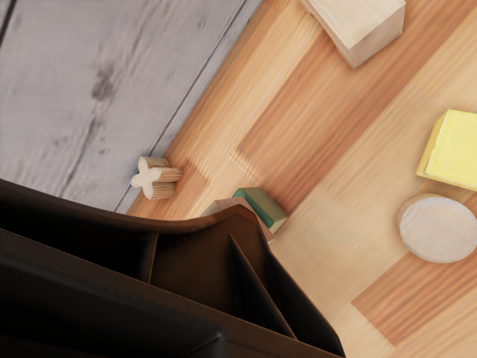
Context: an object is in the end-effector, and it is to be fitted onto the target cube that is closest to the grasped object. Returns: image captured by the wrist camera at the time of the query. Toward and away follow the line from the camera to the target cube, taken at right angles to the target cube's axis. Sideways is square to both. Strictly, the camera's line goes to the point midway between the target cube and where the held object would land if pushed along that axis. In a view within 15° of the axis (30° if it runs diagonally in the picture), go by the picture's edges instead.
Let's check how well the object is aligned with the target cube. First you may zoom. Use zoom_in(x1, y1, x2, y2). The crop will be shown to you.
zoom_in(200, 140, 340, 280)
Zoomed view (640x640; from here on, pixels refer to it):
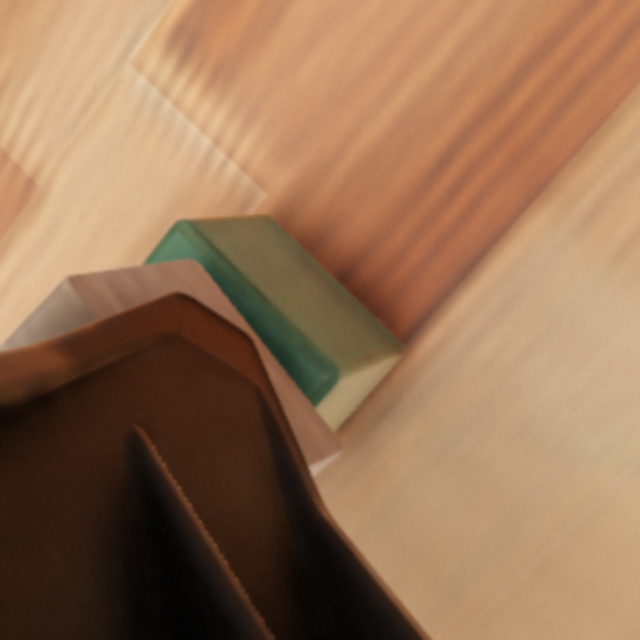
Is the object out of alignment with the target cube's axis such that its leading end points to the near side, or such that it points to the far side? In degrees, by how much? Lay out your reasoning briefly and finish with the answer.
If it were straight, the object would be seen about 29° from end-on
It's seen about 30° from end-on
Its rear end leans 30 - 29 = 1° to the far side, so its leading end points to the near side
Answer: 1 degree to the near side
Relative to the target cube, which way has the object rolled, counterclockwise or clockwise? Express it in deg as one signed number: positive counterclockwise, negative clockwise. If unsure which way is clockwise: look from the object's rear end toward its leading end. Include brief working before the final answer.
Across its leading end, its midline runs from (119, 332) to (262, 521)
Matched to the target cube, that would run from (112, 340) to (271, 513)
So it's rolled about 6° clockwise
Answer: -6
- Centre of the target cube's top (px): (190, 373)
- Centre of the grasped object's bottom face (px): (189, 424)
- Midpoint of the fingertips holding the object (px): (103, 398)
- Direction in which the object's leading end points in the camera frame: [0.48, -0.01, 0.88]
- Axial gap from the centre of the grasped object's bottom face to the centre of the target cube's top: 5.6 mm
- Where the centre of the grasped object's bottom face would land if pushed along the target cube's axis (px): (208, 416)
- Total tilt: 1 degree
